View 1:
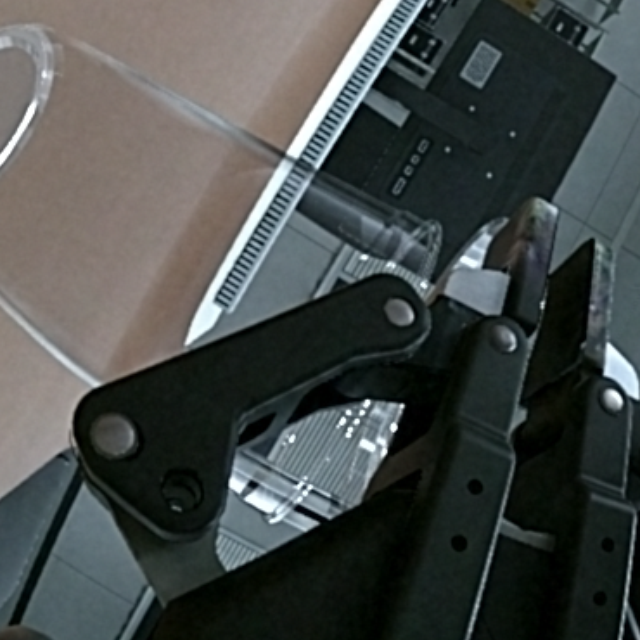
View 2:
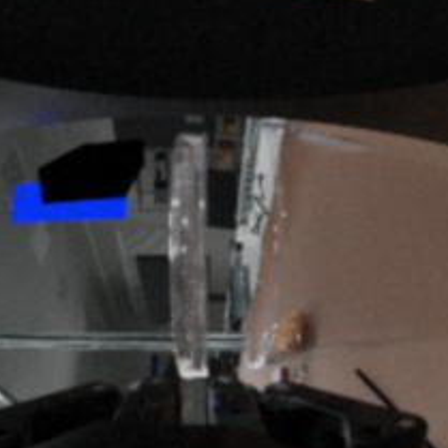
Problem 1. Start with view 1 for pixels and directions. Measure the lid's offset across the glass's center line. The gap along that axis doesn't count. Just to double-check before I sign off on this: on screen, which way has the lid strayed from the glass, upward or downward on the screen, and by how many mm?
Upward, 10.2 mm
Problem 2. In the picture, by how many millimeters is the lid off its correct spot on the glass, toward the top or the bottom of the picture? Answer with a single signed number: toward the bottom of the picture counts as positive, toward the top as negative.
-10.2 mm
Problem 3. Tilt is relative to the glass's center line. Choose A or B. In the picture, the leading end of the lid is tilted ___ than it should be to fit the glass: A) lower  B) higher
A
